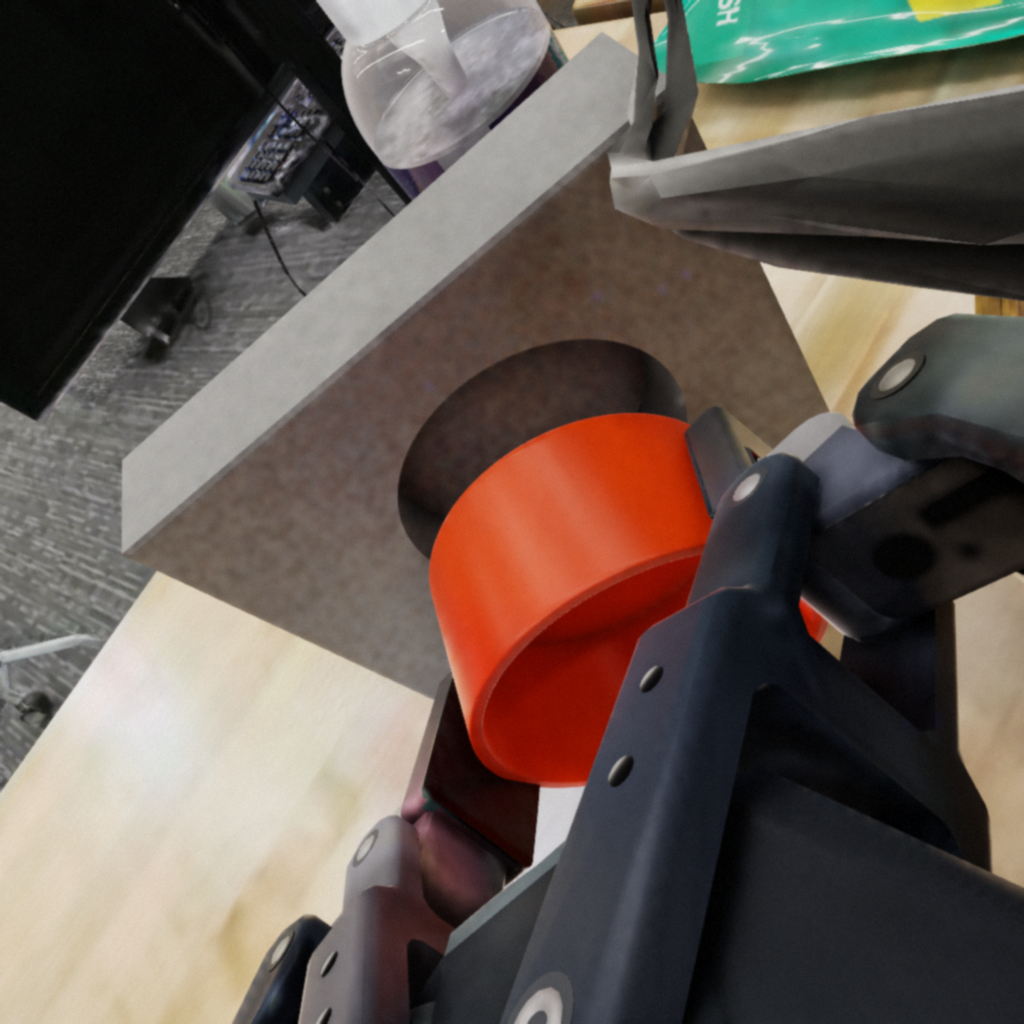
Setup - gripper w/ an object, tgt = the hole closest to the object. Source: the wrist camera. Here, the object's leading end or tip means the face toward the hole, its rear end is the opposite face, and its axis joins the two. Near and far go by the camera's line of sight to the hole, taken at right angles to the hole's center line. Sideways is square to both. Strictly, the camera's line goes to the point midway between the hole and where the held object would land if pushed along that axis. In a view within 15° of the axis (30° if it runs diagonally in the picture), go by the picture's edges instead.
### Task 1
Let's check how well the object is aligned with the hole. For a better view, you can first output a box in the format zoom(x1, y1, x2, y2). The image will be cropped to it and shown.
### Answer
zoom(230, 260, 740, 770)
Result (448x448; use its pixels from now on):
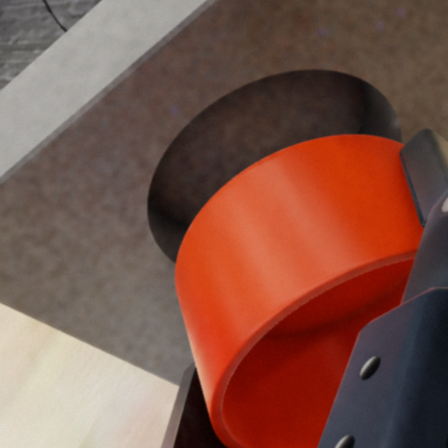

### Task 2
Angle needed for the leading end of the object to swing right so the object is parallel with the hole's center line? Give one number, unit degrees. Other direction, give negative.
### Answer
-1

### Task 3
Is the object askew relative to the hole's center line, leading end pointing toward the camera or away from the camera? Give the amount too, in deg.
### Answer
away, 1 degree

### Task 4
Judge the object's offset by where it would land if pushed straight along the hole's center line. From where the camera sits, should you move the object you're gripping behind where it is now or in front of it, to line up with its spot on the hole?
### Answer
In front

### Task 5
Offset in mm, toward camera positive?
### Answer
-1 mm

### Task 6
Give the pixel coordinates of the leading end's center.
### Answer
(308, 243)

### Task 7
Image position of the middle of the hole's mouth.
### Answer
(279, 187)

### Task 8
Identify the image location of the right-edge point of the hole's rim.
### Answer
(398, 121)

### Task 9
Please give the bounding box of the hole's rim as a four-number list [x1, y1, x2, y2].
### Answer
[147, 69, 400, 280]

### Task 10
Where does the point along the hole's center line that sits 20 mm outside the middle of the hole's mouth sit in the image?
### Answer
(312, 247)

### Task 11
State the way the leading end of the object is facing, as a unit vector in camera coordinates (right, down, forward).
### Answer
[-0.30, -0.67, 0.68]

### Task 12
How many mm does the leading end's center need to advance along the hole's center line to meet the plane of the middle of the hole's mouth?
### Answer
18 mm

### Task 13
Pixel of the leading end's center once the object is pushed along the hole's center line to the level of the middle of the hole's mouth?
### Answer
(279, 190)
